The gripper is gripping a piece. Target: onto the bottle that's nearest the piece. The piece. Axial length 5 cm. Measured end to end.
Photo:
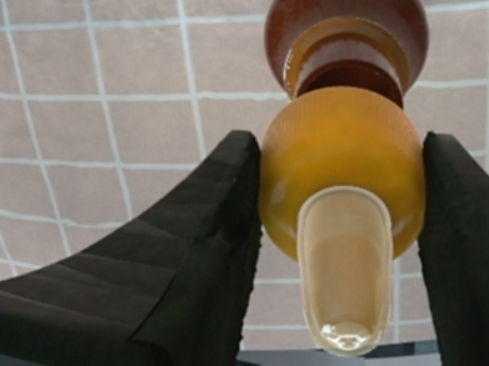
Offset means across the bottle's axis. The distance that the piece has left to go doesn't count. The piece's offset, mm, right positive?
-2 mm
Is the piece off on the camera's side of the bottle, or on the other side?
the other side
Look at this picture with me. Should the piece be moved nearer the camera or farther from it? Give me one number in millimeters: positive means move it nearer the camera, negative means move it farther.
+3 mm
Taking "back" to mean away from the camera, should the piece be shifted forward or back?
forward
